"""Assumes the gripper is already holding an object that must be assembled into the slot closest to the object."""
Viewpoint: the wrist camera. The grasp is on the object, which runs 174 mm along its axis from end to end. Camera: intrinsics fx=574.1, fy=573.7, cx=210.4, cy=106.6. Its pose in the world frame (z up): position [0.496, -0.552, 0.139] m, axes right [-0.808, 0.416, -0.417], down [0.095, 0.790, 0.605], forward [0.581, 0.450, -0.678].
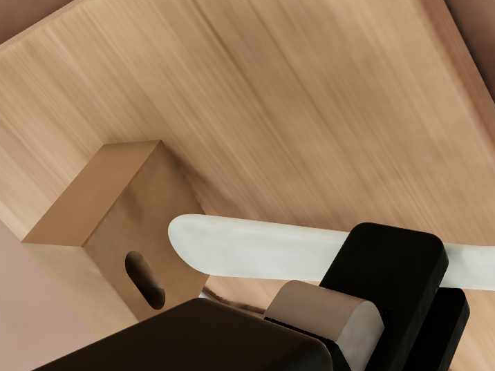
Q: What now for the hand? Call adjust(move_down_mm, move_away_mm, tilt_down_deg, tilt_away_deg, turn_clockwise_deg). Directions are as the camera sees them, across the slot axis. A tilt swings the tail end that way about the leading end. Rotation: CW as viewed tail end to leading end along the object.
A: adjust(12.2, 0.5, -1, 1, 0)
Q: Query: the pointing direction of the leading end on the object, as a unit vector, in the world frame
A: [1.00, 0.00, -0.03]
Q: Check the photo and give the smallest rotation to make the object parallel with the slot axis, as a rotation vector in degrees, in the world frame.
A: [0, -2, 0]
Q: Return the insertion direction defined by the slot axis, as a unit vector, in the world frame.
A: [1.00, 0.00, 0.00]
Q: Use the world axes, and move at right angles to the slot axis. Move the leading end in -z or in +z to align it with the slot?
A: +z
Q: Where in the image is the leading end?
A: [174, 243]
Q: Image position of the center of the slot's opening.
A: [145, 280]
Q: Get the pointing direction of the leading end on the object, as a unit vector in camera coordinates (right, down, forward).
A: [-0.79, 0.08, 0.60]
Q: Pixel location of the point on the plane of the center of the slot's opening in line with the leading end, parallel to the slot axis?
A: [149, 241]
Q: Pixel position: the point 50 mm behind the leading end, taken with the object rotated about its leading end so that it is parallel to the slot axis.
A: [321, 251]
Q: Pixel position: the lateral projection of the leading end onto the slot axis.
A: [171, 283]
